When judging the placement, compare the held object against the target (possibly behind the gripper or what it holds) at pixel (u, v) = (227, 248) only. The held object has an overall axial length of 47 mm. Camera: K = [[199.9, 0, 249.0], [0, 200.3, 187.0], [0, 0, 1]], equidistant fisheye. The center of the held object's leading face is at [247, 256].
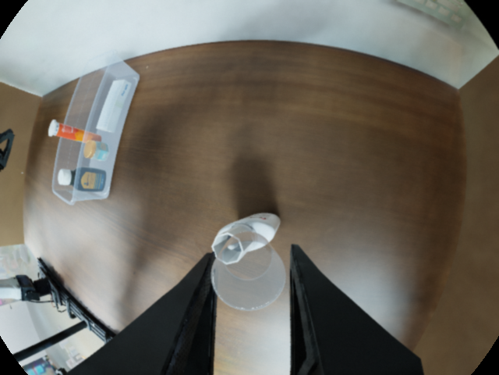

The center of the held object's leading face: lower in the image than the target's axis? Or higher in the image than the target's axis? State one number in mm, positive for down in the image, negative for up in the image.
-3.3
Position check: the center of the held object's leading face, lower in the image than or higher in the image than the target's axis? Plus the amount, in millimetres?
Higher, 3.3 mm
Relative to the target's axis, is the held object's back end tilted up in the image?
Yes
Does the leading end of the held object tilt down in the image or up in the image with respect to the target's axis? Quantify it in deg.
Down, 6 deg
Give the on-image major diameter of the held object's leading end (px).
51 px
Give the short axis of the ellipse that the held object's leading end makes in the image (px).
49 px
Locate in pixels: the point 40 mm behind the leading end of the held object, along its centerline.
[248, 274]
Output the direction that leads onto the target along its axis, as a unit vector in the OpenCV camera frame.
[0.22, 0.04, 0.97]
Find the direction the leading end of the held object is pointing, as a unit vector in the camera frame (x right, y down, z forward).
[-0.01, 0.15, 0.99]
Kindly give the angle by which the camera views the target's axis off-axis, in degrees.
24 deg
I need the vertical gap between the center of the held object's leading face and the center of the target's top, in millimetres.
25.9 mm
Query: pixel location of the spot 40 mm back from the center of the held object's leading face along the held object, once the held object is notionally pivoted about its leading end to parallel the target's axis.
[226, 282]
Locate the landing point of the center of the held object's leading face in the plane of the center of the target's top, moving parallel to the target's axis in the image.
[255, 246]
